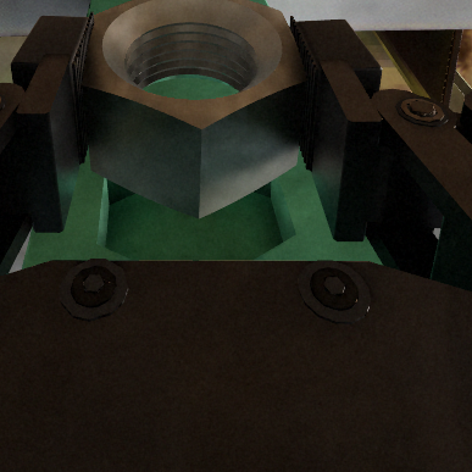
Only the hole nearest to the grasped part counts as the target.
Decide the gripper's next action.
Tilt the grasped part's tail end 7° farther from the camera, pivoting on its leading end. Shift the grasped part 8.8 mm farther from the camera. Then slide it straight in.
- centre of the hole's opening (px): [192, 197]
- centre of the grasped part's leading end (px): [190, 129]
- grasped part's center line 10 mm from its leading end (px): [190, 84]
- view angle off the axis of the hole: 47°
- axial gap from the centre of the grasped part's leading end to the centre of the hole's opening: 23.8 mm
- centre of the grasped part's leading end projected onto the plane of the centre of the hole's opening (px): [192, 231]
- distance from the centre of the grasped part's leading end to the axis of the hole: 8.8 mm
